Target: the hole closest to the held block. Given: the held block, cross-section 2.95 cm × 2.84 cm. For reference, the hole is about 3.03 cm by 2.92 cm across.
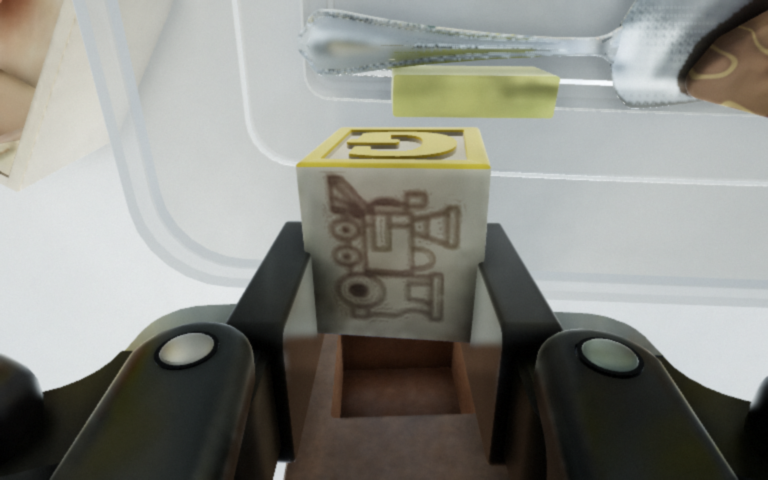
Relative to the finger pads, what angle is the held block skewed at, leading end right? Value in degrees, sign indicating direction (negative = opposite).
+1.7
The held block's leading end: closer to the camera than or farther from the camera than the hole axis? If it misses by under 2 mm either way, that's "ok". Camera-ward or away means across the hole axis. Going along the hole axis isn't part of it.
ok
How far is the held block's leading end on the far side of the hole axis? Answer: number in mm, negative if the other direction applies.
-0.5
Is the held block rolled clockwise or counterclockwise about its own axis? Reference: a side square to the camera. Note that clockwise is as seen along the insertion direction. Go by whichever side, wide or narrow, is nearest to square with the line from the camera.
Clockwise
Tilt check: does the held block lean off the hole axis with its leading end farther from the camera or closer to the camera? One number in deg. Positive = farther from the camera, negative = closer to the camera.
-4.3
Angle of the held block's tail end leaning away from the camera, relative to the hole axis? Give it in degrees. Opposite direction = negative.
+4.3
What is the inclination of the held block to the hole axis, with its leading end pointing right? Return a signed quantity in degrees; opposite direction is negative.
+1.2
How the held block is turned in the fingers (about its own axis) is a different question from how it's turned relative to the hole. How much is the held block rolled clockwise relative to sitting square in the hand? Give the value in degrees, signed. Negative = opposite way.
+7.2
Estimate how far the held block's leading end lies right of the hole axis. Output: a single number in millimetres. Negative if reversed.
-0.2
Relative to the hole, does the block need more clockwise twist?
No.
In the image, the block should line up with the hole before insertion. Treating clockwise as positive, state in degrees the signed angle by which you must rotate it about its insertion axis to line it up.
-9.6°
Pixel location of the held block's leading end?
(401, 294)
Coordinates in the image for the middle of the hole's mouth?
(401, 358)
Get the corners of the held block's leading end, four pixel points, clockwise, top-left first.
(347, 258), (470, 263), (478, 345), (312, 334)
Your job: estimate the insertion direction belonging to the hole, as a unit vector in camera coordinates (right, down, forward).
[0.01, 0.88, 0.48]
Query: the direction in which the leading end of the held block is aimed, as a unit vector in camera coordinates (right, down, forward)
[0.02, 0.91, 0.42]
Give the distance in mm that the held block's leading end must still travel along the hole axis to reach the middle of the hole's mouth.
17.8 mm
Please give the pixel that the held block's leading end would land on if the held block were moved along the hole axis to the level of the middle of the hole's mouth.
(400, 360)
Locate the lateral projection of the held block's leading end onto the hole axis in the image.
(402, 293)
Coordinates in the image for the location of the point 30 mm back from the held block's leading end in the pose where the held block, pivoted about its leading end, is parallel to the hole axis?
(404, 148)
